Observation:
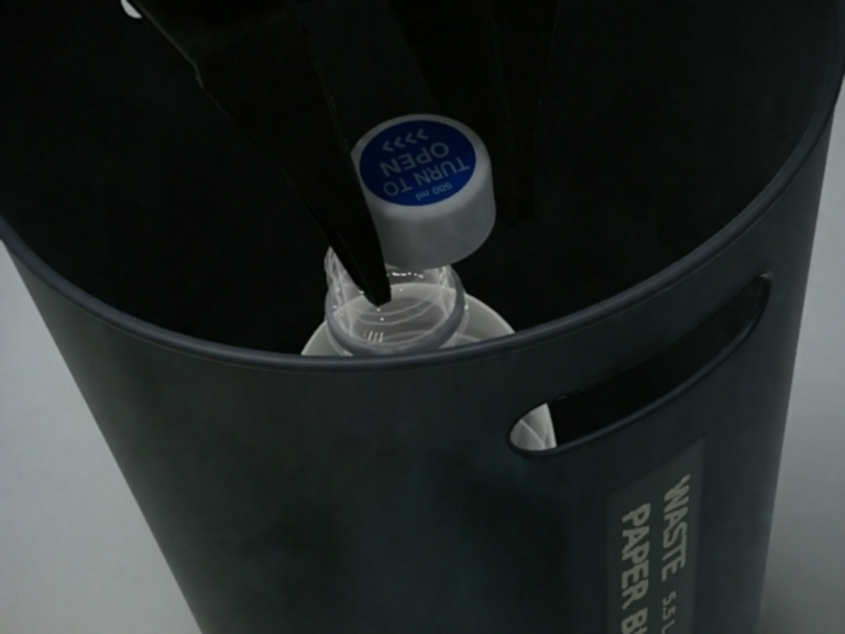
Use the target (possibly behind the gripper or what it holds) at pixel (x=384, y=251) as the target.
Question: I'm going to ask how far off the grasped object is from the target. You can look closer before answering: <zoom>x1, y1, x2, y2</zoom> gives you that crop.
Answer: <zoom>230, 10, 570, 350</zoom>
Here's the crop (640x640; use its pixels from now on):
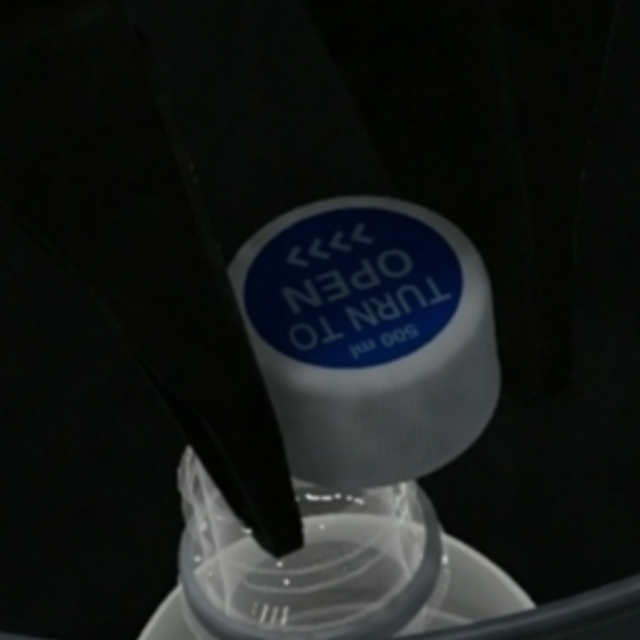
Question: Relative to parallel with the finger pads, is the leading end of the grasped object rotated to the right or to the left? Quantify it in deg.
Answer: 0°
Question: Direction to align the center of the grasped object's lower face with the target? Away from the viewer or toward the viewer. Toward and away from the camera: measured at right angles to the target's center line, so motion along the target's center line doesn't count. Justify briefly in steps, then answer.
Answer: Leading end at (364, 385), target at (291, 454)
Gap along the axis ≈ 8.3 mm
Pushed straight on, it lands at (372, 435)
Its miss has a component of 4.8 px away from the viewer
Scale that way ≈ 6.18 px/mm
Offset = 4.8 / 6.18 = 0.8 mm
=> Toward
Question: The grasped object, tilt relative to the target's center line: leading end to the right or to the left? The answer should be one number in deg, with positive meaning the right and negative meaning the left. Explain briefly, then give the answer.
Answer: Leading end at (364, 385)
10 mm back along its center line: (357, 326)
If it were straight, that would be at (354, 323)
The difference has a component of 2.7 px to the right
At about 8.93 px/mm, that's 2.7 / 8.93 = 0.3 mm
Its tail end leans asin(0.3 / 10) = 2° that way, so its leading end points to the left
=> -2
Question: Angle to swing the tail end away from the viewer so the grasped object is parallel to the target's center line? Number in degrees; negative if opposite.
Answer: 4
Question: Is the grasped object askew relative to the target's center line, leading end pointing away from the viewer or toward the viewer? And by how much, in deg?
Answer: 4° away
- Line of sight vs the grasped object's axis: 42°
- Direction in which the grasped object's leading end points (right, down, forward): [0.08, 0.62, 0.78]
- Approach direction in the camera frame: [0.11, 0.66, 0.74]
